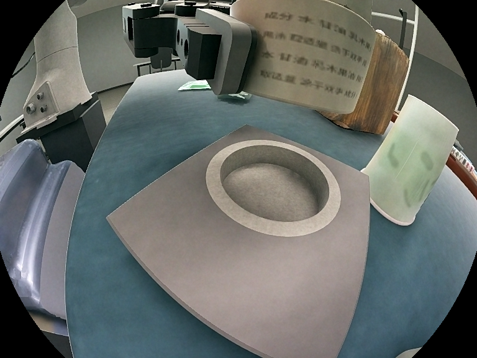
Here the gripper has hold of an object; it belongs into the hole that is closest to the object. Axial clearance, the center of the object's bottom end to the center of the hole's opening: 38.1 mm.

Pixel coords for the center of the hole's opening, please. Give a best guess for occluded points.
(277,174)
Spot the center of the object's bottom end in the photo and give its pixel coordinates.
(292,91)
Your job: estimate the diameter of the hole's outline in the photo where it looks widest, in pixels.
112 px
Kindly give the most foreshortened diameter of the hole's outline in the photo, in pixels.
73 px
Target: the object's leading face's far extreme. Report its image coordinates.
(294,84)
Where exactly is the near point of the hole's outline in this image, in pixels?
(264,218)
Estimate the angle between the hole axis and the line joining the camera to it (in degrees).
52.2 degrees
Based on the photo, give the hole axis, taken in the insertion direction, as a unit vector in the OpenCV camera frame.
[-0.07, 0.74, 0.67]
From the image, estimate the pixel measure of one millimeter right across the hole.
2.1
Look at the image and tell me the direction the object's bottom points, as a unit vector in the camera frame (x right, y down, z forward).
[-0.07, 0.75, 0.66]
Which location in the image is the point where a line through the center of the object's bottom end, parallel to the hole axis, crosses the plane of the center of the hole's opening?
(275,168)
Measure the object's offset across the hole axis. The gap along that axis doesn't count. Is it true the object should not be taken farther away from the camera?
Yes
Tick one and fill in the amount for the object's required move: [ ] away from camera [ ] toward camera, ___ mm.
Toward camera, 4.7 mm
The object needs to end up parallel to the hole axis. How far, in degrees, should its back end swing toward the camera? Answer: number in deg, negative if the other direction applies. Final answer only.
0.6
